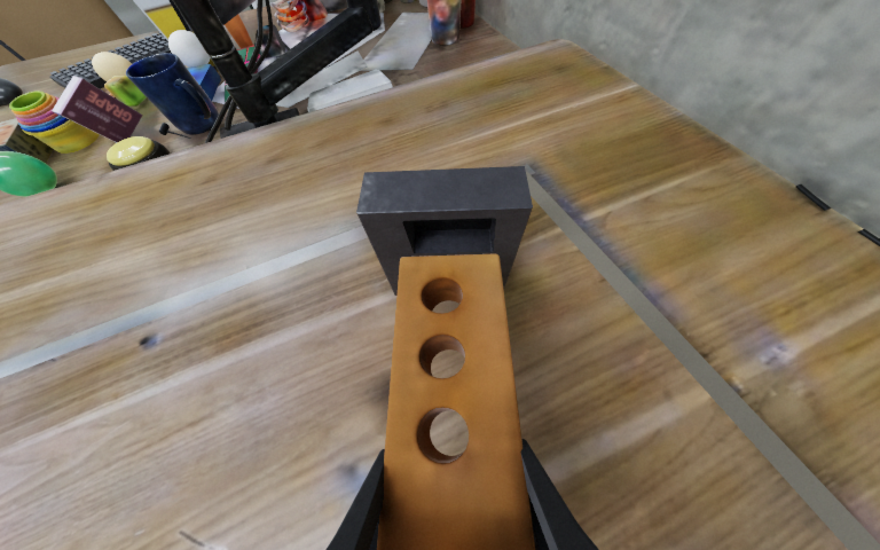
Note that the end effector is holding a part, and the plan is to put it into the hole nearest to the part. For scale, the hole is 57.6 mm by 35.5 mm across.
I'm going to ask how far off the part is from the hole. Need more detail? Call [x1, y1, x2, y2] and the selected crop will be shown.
[140, 30, 660, 550]
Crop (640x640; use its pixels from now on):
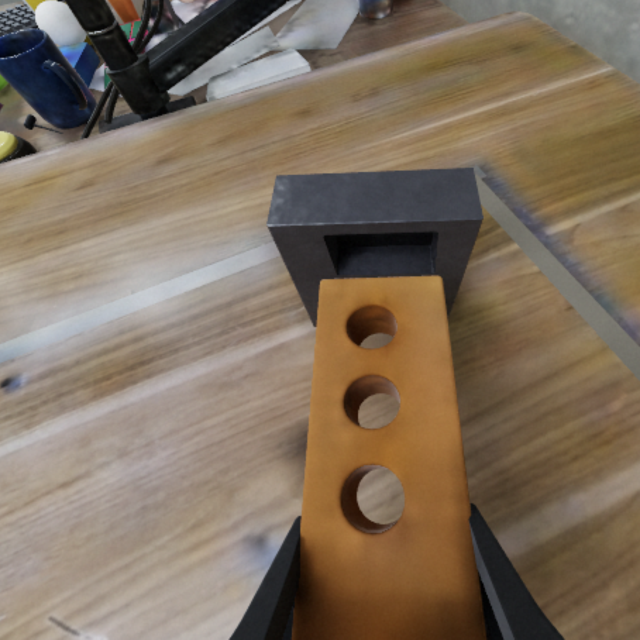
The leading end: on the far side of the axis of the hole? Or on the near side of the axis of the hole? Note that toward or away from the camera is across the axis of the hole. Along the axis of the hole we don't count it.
Near side
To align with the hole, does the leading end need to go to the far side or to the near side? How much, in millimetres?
13.5 mm to the far side
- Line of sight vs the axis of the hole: 53°
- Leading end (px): (383, 294)
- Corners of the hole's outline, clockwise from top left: (323, 235), (442, 231), (434, 273), (333, 275)
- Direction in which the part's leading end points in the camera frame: [0.01, -0.88, 0.47]
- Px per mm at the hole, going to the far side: 1.1
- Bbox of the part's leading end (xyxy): [320, 274, 446, 310]
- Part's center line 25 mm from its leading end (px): (384, 347)
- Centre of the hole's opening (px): (383, 255)
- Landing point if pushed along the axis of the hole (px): (383, 239)
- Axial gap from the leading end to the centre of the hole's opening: 31.3 mm
